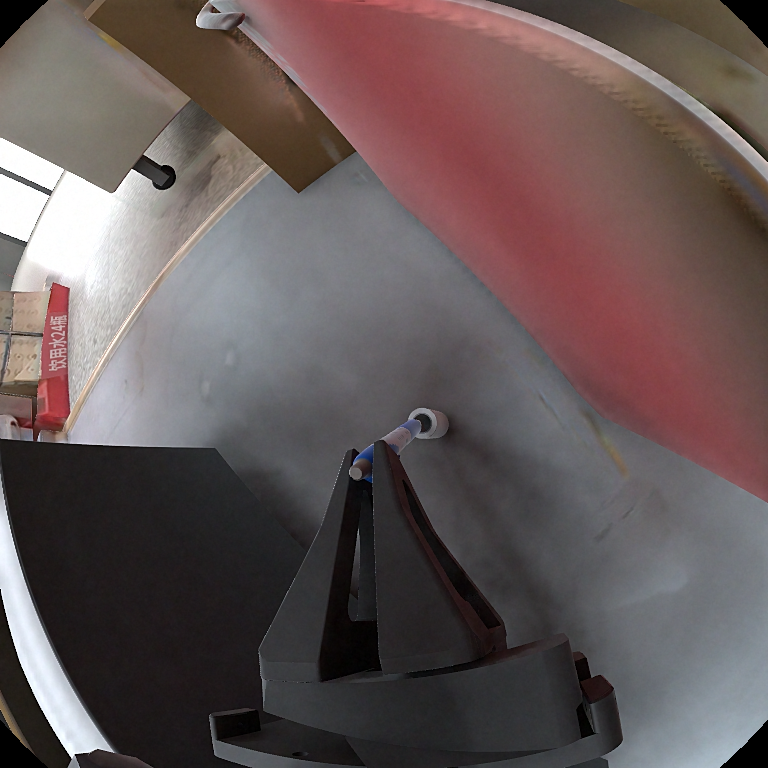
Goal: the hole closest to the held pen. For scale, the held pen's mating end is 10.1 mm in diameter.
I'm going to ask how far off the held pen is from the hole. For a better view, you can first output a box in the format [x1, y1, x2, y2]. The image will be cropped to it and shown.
[360, 370, 460, 470]
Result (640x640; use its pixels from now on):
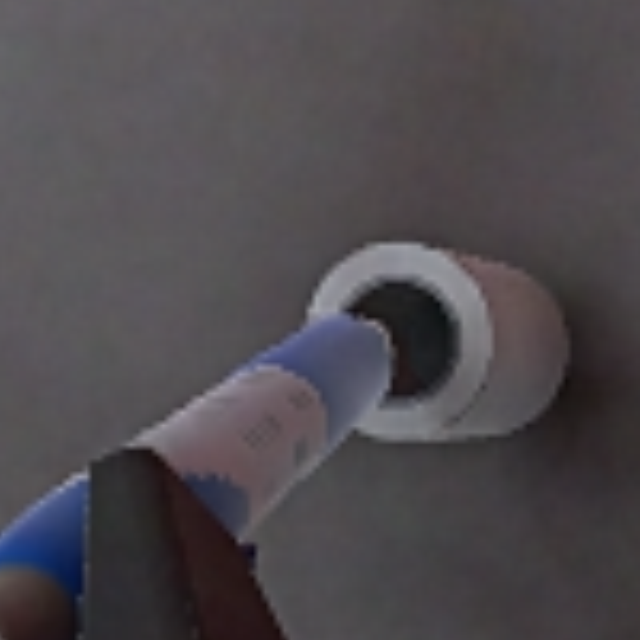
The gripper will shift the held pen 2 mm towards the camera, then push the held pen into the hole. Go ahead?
Not yet. Tilt the held pen's tail end 7 deg up in the image and 10 deg away from the camera, pivoting on its leading end. Then make that move, and guide it straight in.
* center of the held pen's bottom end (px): [370, 342]
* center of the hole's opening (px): [396, 340]
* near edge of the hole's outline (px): [454, 346]
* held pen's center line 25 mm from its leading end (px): [335, 372]
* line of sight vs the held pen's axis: 10 deg
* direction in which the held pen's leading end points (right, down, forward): [0.23, -0.01, 0.97]
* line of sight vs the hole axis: 16 deg
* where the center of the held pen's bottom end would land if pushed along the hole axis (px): [379, 343]
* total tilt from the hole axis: 12 deg
